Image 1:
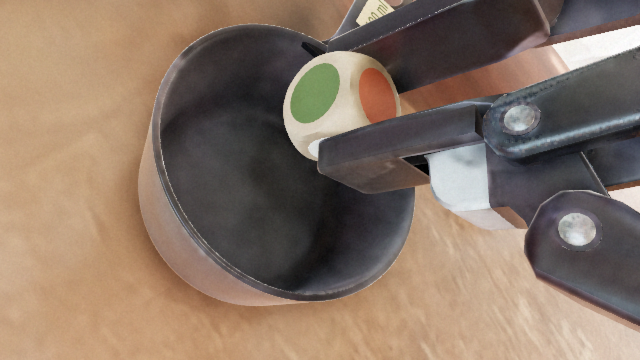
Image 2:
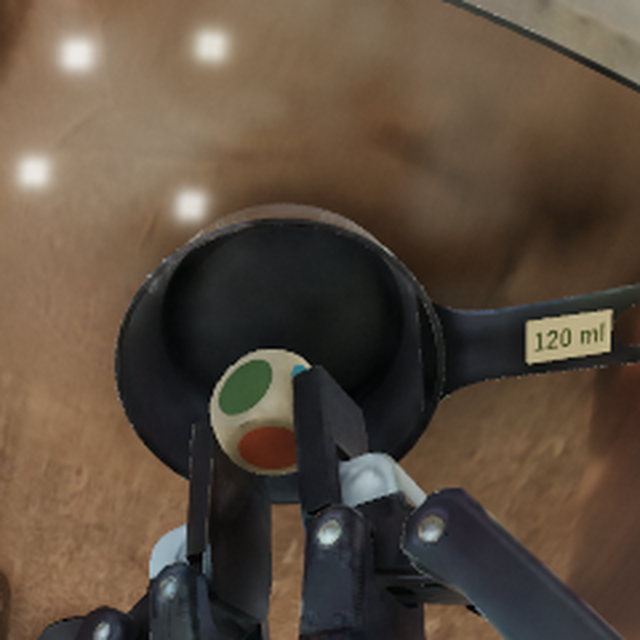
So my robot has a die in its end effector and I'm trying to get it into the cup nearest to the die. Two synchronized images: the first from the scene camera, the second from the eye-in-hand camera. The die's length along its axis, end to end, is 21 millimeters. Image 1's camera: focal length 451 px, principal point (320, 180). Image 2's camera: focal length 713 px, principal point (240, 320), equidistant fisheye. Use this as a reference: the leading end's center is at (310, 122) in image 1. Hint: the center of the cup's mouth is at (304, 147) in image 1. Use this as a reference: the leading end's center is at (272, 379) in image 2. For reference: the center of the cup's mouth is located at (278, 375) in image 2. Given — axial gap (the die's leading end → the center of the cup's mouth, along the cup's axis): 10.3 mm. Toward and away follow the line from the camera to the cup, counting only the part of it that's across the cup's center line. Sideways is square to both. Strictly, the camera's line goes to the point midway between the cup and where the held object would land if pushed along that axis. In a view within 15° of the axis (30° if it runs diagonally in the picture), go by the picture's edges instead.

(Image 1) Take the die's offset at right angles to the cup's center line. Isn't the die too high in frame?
Yes

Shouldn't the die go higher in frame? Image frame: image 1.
No

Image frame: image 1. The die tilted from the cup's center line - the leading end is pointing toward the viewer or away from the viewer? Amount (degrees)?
toward, 3°

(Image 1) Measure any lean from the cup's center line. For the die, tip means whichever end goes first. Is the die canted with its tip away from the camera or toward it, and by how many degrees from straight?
Tip toward the camera, 3°

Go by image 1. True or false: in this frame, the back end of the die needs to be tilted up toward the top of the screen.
True

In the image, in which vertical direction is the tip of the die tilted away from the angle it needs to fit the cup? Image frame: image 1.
Up

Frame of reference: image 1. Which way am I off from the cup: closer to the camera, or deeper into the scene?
Closer to the camera.

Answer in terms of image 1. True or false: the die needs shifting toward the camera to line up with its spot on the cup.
False
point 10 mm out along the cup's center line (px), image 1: (323, 131)
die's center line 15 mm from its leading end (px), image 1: (356, 106)
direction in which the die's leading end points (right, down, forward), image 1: [-0.74, 0.16, 0.65]
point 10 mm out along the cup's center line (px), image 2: (277, 394)
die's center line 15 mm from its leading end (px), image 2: (271, 427)
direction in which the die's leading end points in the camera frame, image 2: [0.04, -0.65, 0.75]
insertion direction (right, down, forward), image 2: [0.07, -0.38, 0.92]
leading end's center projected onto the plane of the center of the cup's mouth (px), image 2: (273, 360)
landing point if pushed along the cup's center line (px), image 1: (291, 140)

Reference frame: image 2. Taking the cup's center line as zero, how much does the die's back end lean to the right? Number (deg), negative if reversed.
2

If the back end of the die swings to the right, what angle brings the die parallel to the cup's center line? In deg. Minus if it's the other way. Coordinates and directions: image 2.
-2
